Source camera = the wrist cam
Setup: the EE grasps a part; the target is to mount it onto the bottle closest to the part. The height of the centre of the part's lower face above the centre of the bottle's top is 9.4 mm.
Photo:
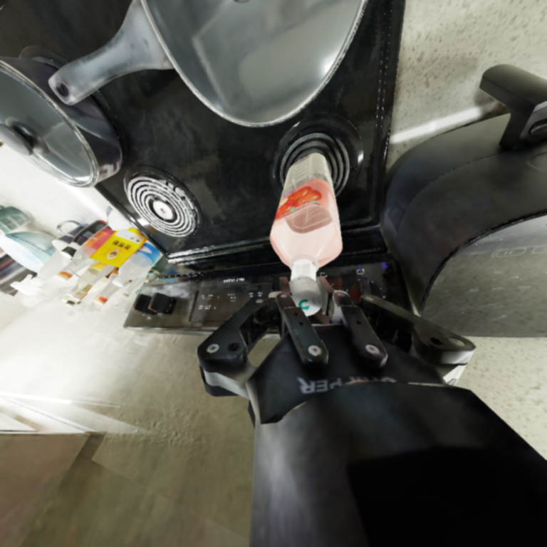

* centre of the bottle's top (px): (302, 281)
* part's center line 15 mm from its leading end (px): (304, 298)
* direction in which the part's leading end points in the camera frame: [-0.03, -0.50, 0.87]
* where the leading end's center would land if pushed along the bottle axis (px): (302, 281)
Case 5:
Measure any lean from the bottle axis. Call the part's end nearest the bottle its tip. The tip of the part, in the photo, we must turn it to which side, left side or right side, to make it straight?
right
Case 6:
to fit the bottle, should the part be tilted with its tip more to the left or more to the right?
right
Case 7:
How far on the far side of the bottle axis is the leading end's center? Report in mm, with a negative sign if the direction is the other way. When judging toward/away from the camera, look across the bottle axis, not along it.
0.1
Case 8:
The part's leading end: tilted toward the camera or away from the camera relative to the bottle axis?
away
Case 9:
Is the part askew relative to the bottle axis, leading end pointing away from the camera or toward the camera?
away
